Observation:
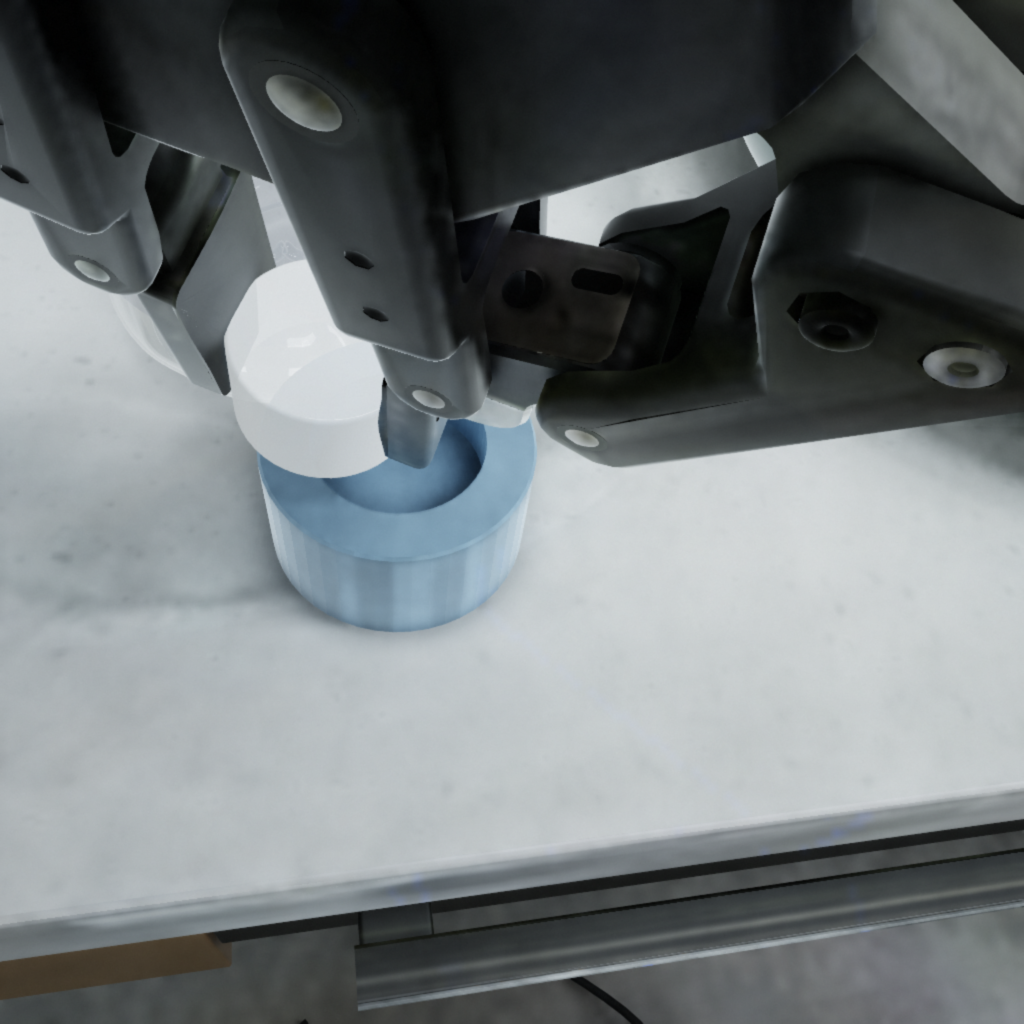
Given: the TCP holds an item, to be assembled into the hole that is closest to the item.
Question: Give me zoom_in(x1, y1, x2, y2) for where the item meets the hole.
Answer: zoom_in(80, 200, 590, 710)
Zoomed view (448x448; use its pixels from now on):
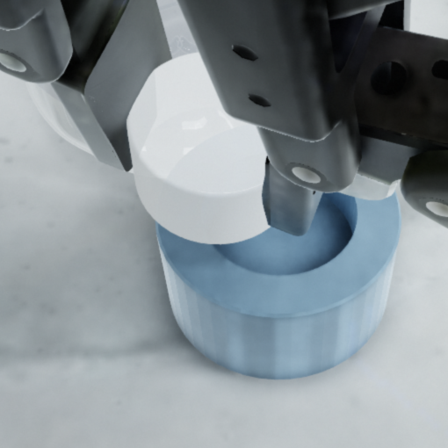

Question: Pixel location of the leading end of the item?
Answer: (216, 173)

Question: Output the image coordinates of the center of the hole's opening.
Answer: (280, 210)

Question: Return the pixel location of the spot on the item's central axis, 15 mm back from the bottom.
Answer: (216, 128)

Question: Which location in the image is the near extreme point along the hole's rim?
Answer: (284, 275)

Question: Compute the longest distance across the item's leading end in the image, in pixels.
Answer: 161 px

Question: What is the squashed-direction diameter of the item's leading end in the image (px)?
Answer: 136 px

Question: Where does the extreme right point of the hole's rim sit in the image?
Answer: (357, 207)

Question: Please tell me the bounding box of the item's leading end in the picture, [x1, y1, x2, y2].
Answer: [134, 107, 295, 244]

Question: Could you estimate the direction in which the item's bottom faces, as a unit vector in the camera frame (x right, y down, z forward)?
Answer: [-0.17, 0.41, 0.90]

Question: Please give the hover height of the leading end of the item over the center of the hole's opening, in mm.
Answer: 9.4 mm

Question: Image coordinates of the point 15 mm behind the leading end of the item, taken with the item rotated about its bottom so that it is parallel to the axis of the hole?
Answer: (211, 117)

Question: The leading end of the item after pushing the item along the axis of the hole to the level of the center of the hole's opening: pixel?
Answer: (219, 204)

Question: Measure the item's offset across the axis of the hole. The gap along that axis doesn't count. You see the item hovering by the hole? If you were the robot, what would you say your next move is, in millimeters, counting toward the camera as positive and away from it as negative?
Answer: +2.1 mm

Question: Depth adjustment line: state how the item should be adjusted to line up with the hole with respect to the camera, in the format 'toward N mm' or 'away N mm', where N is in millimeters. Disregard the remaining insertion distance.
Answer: toward 2.1 mm

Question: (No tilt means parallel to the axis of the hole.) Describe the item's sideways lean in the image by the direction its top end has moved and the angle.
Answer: Right, 4°

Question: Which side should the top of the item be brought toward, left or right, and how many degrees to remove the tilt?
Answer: Left, 4°

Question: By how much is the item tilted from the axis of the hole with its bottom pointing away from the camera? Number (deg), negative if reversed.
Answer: 9

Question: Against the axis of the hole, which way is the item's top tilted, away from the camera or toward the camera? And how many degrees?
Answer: toward, 9 degrees
